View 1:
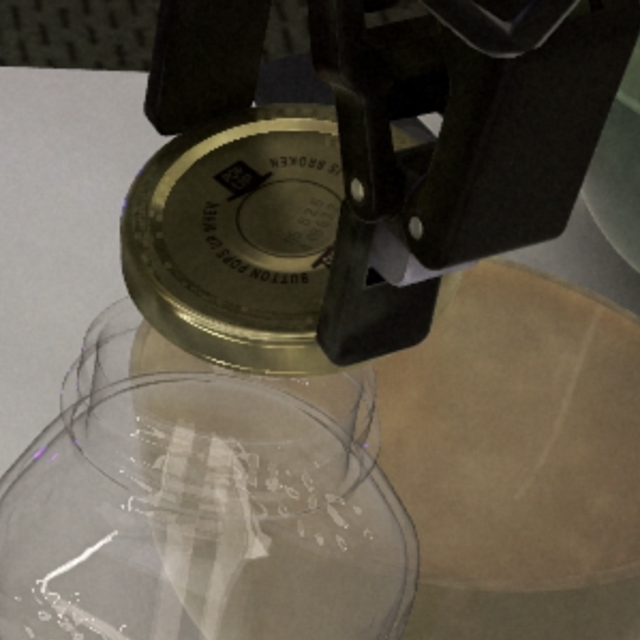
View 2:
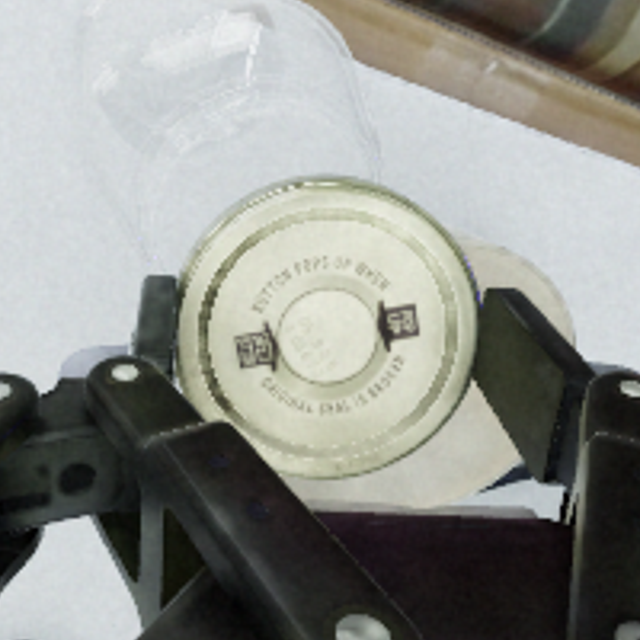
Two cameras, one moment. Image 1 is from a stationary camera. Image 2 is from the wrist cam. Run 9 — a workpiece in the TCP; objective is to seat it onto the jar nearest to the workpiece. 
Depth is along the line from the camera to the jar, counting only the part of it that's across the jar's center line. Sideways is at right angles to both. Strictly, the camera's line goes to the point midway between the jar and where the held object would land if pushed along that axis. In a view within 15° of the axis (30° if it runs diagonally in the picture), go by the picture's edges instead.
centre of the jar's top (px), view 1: (231, 360)
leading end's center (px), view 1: (292, 253)
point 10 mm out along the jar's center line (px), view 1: (239, 316)
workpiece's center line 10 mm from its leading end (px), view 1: (291, 216)
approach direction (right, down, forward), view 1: [-0.13, 0.83, 0.54]
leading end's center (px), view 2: (319, 323)
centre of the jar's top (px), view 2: (268, 225)
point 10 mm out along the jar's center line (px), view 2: (278, 246)
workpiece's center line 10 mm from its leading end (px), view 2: (328, 337)
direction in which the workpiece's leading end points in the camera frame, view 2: [-0.01, -0.18, 0.98]
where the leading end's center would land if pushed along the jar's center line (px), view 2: (301, 287)
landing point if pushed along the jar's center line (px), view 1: (279, 320)
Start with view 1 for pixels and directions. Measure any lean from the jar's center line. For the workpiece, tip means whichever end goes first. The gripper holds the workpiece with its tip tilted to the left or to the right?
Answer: The tip is tilted to the right.
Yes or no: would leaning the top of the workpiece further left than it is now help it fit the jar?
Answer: no
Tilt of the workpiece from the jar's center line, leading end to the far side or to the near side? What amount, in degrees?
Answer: far side, 15 degrees
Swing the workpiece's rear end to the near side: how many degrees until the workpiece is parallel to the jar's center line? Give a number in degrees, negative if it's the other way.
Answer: -15
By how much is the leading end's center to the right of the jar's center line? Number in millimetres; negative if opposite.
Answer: 7.9
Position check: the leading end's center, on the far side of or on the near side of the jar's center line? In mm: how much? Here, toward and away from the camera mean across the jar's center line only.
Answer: far side, 17.6 mm
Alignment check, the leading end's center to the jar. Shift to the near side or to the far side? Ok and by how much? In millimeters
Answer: near side, 17.6 mm
